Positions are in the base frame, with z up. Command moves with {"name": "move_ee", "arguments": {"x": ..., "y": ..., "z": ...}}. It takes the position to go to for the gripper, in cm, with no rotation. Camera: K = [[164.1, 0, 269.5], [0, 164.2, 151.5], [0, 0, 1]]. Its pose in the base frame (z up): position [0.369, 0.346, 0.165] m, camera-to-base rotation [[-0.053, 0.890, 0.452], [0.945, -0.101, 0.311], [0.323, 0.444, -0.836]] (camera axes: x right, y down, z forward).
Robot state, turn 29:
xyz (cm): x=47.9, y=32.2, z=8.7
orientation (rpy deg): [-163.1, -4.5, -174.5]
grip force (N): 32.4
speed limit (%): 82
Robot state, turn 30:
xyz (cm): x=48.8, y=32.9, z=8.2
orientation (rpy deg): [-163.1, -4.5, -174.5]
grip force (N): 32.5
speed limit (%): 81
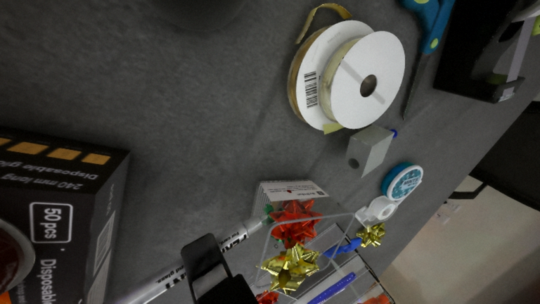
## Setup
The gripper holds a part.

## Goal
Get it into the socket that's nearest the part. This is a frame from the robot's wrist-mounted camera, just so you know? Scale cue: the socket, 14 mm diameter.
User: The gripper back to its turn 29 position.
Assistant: {"name": "move_ee", "arguments": {"x": 47.9, "y": 32.2, "z": 8.7}}
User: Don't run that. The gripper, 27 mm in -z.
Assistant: {"name": "move_ee", "arguments": {"x": 48.8, "y": 32.9, "z": 5.5}}
